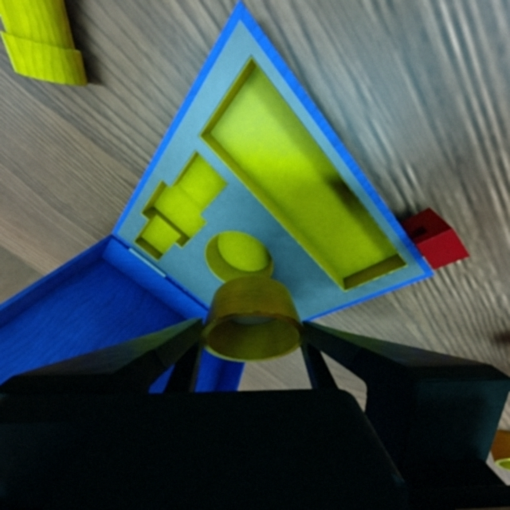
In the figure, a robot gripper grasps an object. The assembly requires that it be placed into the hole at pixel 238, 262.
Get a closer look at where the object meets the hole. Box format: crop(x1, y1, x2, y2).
crop(180, 190, 400, 410)
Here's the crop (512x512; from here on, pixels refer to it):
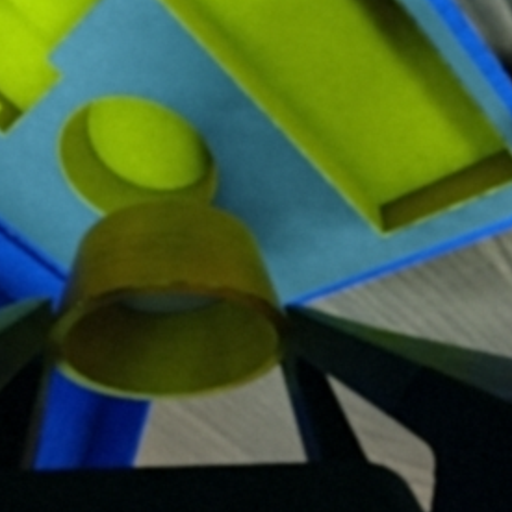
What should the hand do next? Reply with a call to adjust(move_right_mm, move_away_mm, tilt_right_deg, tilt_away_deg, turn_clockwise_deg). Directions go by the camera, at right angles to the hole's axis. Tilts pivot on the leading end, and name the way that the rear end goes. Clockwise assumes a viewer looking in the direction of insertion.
adjust(-19.9, 9.2, -16, -1, 0)
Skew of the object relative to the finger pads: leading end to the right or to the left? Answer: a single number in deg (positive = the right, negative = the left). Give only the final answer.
0
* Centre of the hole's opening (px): (135, 169)
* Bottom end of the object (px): (167, 259)
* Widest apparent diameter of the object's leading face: 183 px
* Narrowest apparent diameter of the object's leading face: 109 px
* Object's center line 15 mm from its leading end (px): (168, 308)
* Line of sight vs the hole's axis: 42°
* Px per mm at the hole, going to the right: 2.8
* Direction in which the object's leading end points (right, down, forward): [-0.03, -0.67, 0.75]
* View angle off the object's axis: 54°
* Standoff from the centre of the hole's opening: 39.7 mm
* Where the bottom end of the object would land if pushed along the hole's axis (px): (195, 172)
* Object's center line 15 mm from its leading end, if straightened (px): (153, 304)
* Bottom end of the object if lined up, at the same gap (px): (94, 252)
